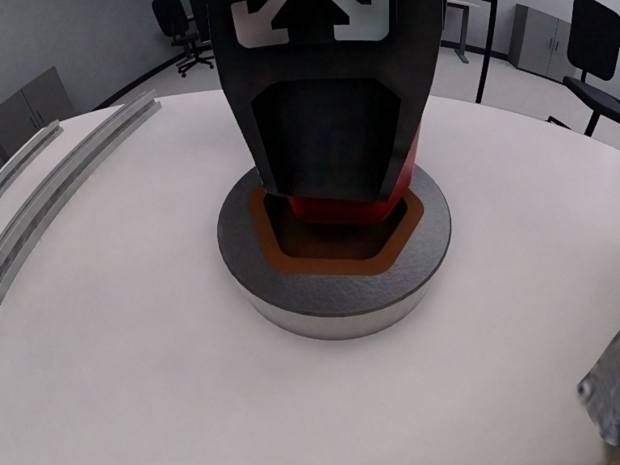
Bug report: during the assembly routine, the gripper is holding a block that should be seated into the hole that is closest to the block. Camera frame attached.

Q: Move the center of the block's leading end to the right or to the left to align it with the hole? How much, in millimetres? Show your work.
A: Lower end at (342, 179), hole at (333, 202)
Gap along the axis ≈ 1.2 mm
Pushed straight in, it lands at (342, 182)
Its miss has a component of 10.4 px to the right
Scale that way ≈ 3.19 px/mm
Offset = 10.4 / 3.19 = 3.3 mm
So: 3.3 mm left

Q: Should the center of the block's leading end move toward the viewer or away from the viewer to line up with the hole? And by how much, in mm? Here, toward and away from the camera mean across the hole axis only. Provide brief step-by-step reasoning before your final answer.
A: Lower end at (342, 179), hole at (333, 202)
Gap along the axis ≈ 1.2 mm
Pushed straight in, it lands at (342, 182)
Its miss has a component of 19.5 px away from the viewer
Scale that way ≈ 2.13 px/mm
Offset = 19.5 / 2.13 = 9.2 mm
So: 9.2 mm toward

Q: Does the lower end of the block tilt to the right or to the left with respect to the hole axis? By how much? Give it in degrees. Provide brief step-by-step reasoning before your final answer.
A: Lower end at (342, 179)
10 mm back along its center line: (342, 154)
If it were straight, that would be at (342, 154)
The difference has a component of 0.1 px to the right
At about 3.35 px/mm, that's 0.1 / 3.35 = 0.0 mm
Its rear end leans asin(0.0 / 10) = 0° that way
So: 0 degrees
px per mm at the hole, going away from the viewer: 2.3
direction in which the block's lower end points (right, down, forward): [0.09, 0.63, 0.77]
